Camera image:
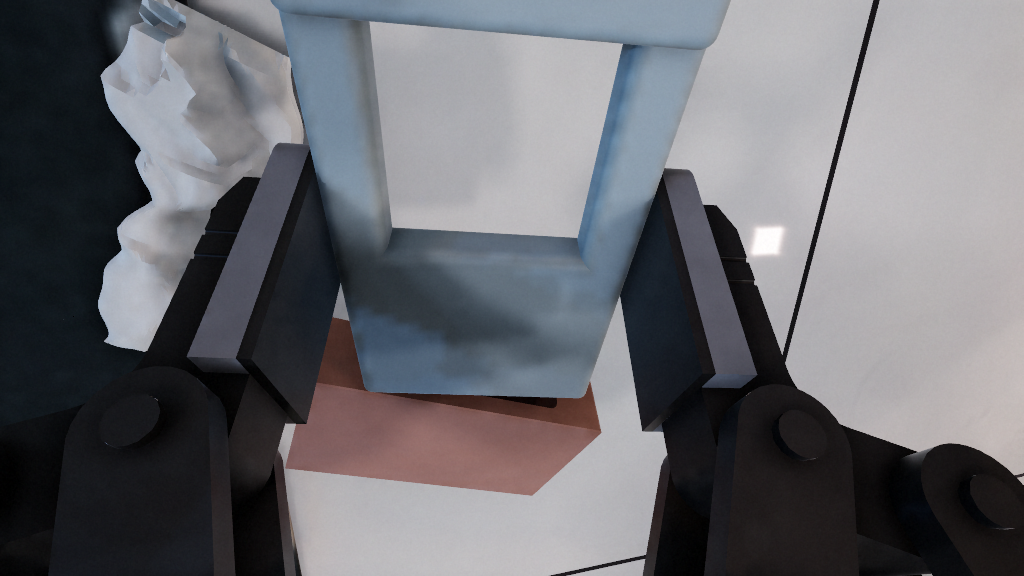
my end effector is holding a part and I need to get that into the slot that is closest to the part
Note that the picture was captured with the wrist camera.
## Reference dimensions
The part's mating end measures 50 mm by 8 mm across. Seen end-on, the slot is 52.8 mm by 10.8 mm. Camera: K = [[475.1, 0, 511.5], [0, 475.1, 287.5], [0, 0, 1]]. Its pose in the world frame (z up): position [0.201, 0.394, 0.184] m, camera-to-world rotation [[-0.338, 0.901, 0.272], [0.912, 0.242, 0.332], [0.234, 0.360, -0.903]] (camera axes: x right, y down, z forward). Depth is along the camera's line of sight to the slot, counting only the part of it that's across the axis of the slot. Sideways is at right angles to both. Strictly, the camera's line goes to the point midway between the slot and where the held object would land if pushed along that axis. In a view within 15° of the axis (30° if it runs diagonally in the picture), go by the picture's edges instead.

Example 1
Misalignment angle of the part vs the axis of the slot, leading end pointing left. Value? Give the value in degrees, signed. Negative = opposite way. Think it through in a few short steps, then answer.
Leading end at [477, 383]
50 mm back along its center line: [488, 202]
If it were straight, that would be at [585, 220]
The difference has a component of 89.4 px left
At about 6.17 px/mm, that's 89.4 / 6.17 = 14.5 mm
Its tail end leans asin(14.5 / 50) = 17° that way, so its leading end points right
=> -17

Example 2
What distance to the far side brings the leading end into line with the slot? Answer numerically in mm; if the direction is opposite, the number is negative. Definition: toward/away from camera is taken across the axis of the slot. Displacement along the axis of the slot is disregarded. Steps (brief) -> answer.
Leading end at [477, 383], slot at [465, 374]
Gap along the axis ≈ 9.9 mm
Pushed straight in, it lands at [462, 405]
Its miss has a component of 27.5 px to the near side
Scale that way ≈ 3.22 px/mm
Offset = 27.5 / 3.22 = 8.5 mm
=> 8.5

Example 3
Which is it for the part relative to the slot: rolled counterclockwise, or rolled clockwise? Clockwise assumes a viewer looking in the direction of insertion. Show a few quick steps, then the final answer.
Across its leading end, its midline runs from [367, 380] to [583, 387]
Matched to the slot, that would run from [366, 384] to [582, 382]
So it's rolled about 3° clockwise
=> clockwise

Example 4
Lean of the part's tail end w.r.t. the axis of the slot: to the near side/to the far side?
near side

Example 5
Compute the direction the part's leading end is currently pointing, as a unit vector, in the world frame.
[0.86, 0.32, -0.39]

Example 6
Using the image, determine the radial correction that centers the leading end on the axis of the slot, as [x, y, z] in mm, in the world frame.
[-3.9, 0.8, -8.4]

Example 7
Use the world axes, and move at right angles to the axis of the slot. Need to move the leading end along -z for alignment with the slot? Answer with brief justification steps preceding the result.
Move right ≈ -3.5 mm, along [0.19, 0.89, 0.42]
Move to the far side ≈ 8.6 mm, along [-0.37, 0.46, -0.80]
z: -3.5 × 0.42 + 8.6 × -0.8 = -8.4 mm
=> yes
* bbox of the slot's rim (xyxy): [358, 337, 558, 409]
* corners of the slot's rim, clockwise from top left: [365, 337], [553, 375], [558, 409], [358, 373]
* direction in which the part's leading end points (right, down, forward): [-0.09, 0.71, 0.70]
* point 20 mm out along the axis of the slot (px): [495, 327]
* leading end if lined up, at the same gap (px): [479, 352]
